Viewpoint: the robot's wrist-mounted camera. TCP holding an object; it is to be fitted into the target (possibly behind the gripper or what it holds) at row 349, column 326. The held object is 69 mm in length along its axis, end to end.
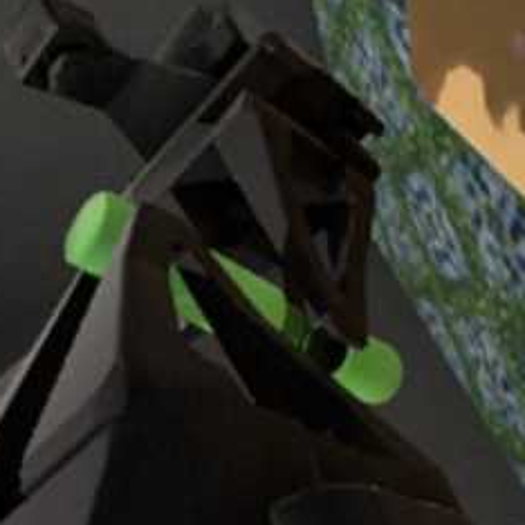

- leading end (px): (286, 331)
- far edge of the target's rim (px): (308, 340)
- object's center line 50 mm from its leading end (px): (147, 257)
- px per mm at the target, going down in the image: 3.4
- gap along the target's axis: 17 mm
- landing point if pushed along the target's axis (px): (325, 350)
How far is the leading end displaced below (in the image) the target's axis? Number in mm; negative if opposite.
0
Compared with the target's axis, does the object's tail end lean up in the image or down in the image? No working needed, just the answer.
up
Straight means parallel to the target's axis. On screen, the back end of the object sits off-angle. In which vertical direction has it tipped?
Up
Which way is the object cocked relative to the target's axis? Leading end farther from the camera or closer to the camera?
closer
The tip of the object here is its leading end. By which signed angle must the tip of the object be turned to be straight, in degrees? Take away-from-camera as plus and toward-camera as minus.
+2°
